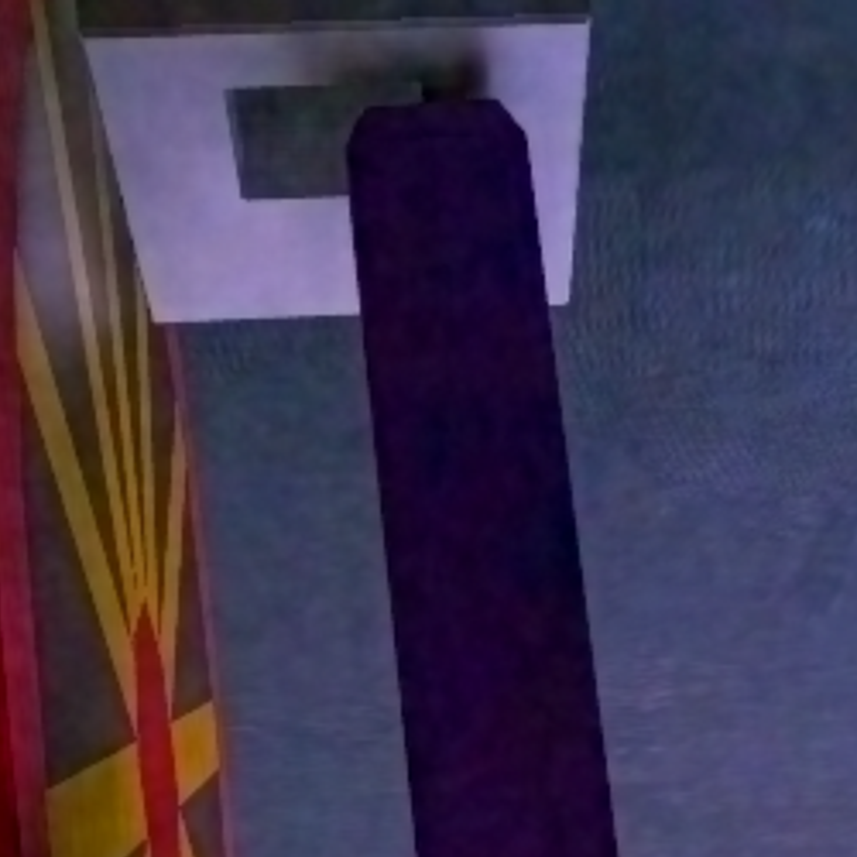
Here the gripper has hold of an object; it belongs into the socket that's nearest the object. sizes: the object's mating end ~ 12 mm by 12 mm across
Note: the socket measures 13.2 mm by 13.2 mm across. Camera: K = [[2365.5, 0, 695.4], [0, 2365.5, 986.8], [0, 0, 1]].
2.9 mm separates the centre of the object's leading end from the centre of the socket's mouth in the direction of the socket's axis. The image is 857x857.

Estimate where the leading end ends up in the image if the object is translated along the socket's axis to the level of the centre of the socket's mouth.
[429, 104]

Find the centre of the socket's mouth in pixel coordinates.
[328, 143]

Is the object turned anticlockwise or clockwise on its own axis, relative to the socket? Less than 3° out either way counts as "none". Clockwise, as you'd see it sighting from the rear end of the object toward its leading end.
none

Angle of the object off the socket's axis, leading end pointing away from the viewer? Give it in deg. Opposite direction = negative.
2

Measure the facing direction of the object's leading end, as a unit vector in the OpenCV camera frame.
[-0.13, -0.96, 0.27]

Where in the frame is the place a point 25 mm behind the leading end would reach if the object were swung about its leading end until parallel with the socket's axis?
[462, 477]

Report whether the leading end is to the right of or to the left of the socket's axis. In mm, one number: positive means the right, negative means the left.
7.1

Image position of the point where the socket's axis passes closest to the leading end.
[331, 180]

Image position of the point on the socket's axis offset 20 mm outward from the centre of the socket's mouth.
[348, 403]

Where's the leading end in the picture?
[432, 141]

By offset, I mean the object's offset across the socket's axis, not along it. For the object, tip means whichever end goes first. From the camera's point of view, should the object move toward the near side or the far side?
Toward the far side.

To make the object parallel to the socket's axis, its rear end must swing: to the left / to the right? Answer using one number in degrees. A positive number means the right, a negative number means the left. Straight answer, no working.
-1

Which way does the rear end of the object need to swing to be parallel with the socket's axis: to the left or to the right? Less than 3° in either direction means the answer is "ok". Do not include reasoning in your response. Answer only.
ok
